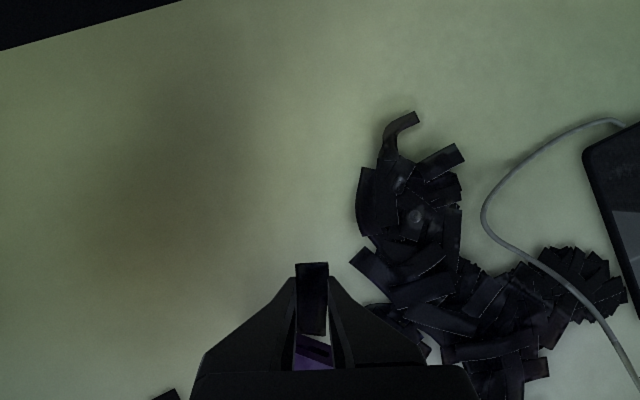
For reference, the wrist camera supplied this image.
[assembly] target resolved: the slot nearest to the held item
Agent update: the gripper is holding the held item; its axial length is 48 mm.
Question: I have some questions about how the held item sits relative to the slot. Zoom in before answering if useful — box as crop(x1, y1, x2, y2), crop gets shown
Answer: crop(260, 230, 400, 370)
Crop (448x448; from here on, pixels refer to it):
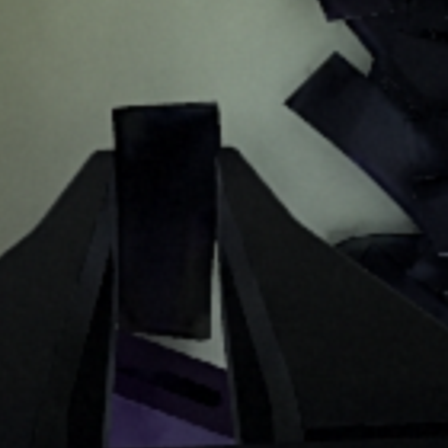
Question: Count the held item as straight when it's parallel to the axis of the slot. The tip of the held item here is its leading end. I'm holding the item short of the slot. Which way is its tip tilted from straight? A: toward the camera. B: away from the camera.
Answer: B
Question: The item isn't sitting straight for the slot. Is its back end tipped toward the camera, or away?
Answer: Toward
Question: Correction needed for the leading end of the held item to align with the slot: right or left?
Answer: Right
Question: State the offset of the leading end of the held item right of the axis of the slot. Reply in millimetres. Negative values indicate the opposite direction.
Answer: -3.5
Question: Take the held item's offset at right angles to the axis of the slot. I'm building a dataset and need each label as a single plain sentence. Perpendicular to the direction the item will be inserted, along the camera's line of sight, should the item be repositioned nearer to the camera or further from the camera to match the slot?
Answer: It should be repositioned nearer to the camera.
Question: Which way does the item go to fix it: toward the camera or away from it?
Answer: Toward the camera, 5.7 mm.
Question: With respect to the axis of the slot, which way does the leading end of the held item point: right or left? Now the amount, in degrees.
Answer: Right, 12°
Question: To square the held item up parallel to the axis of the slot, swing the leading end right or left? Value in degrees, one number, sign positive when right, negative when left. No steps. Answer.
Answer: -12
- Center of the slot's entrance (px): (169,381)
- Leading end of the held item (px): (163,335)
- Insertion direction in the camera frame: [-0.29, 0.88, 0.38]
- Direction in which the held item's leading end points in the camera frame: [-0.04, 0.88, 0.48]
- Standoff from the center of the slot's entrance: 2.9 mm
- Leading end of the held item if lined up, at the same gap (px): (174,368)
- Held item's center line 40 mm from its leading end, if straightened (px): (238,141)
